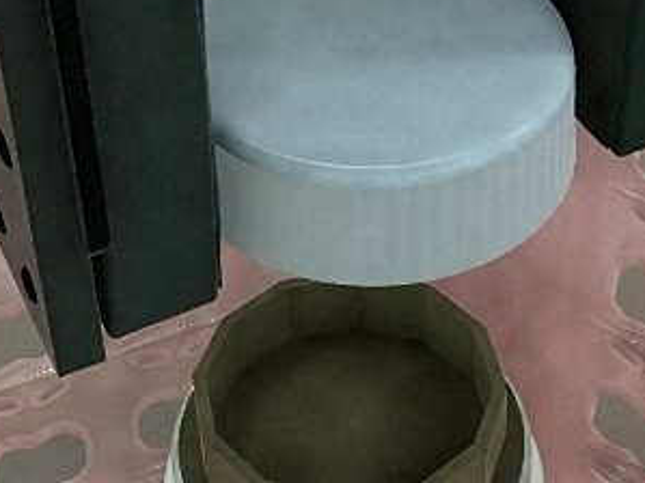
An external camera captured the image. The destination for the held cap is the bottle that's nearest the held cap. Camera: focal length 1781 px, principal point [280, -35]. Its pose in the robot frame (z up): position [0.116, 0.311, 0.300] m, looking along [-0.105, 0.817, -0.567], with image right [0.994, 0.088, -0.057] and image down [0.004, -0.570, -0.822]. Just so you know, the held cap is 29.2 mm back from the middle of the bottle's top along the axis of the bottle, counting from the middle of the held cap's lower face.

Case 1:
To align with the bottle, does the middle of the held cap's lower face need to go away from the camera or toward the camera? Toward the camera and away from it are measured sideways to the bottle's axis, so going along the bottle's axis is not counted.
toward
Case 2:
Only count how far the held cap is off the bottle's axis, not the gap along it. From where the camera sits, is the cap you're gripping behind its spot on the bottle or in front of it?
Behind
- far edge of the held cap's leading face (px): [368, 27]
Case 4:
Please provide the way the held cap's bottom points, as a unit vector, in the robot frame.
[0.00, 0.01, -1.00]
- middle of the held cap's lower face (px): [375, 146]
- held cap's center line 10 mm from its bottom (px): [372, 66]
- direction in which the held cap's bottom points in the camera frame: [0.05, 0.82, 0.57]
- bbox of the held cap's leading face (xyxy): [178, 27, 574, 288]
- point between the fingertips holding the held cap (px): [381, 188]
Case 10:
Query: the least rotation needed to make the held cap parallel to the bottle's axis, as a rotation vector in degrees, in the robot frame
[0, 0, 0]
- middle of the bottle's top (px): [348, 379]
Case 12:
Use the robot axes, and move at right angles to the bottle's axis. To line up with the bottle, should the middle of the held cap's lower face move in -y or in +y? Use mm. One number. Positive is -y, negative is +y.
3.8
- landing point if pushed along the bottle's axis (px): [382, 353]
